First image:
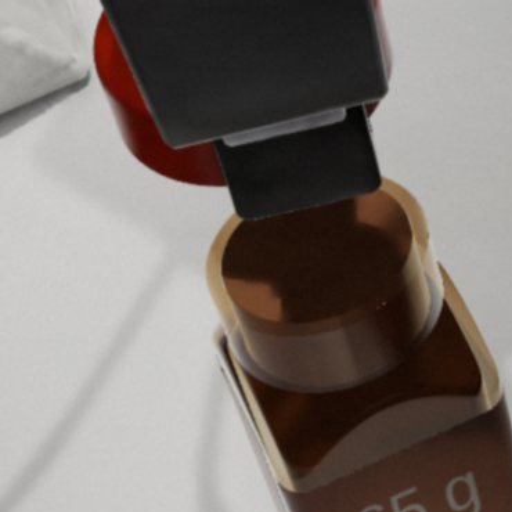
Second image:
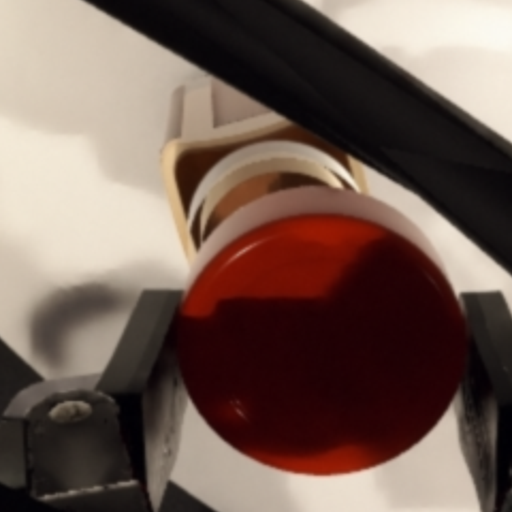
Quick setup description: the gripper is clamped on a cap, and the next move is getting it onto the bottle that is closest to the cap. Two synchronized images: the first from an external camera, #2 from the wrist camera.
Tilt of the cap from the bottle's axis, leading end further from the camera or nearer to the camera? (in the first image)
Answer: Further
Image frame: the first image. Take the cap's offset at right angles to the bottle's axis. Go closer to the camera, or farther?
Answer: Closer.
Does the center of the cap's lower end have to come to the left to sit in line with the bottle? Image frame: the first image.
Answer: No
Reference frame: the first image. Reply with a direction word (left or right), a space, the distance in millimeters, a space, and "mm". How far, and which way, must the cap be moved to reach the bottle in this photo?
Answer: right 1.4 mm
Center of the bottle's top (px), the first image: (314, 248)
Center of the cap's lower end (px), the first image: (251, 81)
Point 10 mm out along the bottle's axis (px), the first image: (301, 207)
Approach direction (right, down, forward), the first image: [0.33, 0.67, 0.67]
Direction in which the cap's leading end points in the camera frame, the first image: [0.31, 0.61, 0.73]
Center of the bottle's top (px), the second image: (283, 252)
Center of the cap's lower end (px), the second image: (317, 314)
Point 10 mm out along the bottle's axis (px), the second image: (287, 269)
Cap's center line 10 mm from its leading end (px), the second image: (319, 341)
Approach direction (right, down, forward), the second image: [-0.06, -0.36, 0.93]
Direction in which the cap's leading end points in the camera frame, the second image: [0.01, -0.37, 0.93]
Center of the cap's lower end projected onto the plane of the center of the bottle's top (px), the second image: (299, 243)
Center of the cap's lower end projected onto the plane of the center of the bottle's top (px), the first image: (302, 238)
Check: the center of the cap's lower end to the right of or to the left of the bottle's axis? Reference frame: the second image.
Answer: Right
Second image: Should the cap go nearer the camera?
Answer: No
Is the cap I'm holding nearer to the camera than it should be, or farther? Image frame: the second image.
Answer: It's nearer than it should be.
